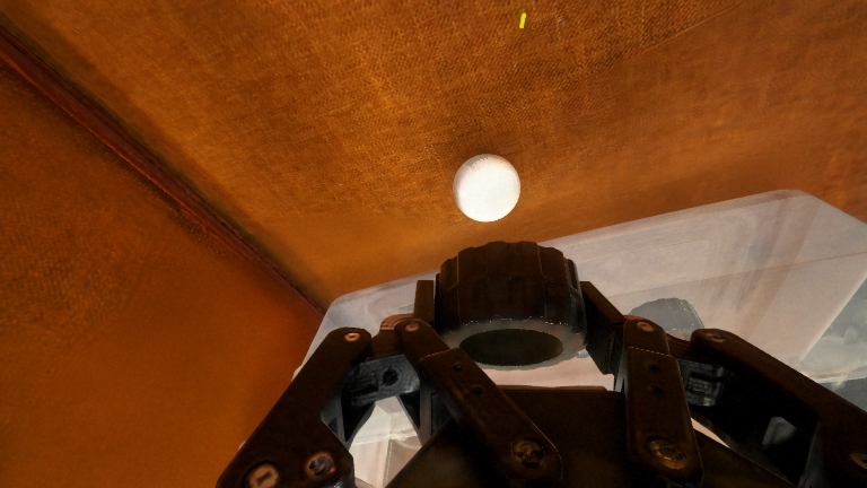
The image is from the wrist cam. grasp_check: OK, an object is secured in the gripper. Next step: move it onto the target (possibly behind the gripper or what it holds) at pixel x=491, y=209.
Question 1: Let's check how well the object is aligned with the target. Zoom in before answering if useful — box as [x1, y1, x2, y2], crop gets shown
[410, 150, 630, 370]
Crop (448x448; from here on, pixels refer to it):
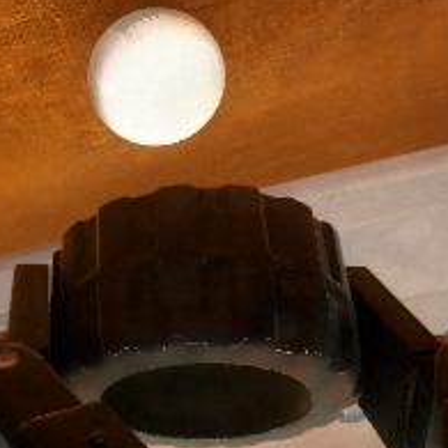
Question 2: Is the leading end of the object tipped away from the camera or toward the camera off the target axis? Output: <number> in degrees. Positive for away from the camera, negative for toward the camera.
-5
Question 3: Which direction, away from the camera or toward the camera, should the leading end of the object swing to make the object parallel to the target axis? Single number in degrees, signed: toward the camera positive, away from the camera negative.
-5
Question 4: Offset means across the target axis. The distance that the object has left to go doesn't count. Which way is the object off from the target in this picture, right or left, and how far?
Left, 2.6 mm
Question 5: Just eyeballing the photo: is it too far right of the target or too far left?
It's too far left.
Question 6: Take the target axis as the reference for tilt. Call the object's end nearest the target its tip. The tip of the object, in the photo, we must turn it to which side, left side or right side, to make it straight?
left
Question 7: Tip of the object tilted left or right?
Right
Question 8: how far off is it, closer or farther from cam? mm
farther, 3.3 mm
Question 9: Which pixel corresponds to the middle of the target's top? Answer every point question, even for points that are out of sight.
[166, 121]
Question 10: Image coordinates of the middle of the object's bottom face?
[192, 264]
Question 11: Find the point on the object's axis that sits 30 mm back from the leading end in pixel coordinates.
[203, 397]
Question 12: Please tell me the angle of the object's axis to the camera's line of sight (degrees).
59°
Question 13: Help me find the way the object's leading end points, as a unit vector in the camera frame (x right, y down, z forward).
[0.05, -0.81, 0.59]
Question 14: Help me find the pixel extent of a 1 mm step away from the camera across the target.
2.9
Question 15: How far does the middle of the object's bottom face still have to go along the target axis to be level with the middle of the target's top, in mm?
42.6 mm
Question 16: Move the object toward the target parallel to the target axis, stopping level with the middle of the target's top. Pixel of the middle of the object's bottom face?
[159, 133]
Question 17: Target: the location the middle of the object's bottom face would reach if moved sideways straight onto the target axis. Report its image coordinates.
[202, 252]
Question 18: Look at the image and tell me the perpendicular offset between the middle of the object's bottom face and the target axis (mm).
4.3 mm
